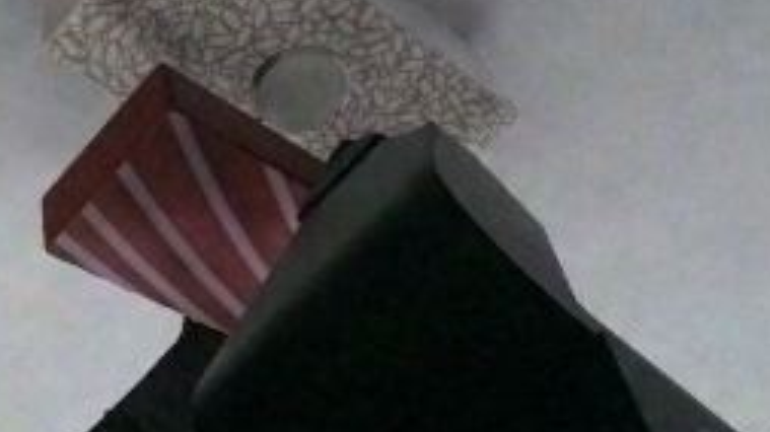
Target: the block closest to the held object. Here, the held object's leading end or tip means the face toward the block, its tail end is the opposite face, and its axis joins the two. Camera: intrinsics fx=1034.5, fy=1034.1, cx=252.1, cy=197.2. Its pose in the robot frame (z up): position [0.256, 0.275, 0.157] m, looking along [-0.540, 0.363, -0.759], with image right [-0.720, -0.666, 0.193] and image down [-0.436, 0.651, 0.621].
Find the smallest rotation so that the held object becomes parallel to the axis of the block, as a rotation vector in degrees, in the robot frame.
[0, 2, 0]
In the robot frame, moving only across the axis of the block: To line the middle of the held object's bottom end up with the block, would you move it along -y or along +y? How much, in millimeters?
8.9 mm -y
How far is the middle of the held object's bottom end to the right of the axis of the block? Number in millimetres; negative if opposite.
-6.1
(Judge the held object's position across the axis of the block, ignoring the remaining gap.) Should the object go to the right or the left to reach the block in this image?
The right
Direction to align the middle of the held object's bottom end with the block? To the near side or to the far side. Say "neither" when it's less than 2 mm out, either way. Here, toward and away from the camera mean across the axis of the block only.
near side
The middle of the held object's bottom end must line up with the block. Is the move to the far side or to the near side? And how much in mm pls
7.5 mm to the near side
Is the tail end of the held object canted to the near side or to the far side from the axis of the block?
far side
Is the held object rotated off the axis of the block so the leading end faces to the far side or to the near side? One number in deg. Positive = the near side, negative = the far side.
+2
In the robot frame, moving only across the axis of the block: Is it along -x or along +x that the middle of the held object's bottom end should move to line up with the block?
+x
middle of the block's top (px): (302, 94)
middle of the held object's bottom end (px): (319, 254)
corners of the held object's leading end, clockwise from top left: (160, 57), (545, 296), (430, 390), (34, 200)
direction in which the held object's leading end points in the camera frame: [-0.21, -0.64, 0.74]
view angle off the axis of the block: 36°
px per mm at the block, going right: 6.6
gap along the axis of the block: 25.9 mm
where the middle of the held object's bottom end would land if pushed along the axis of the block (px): (279, 144)
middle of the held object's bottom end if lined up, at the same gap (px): (346, 200)
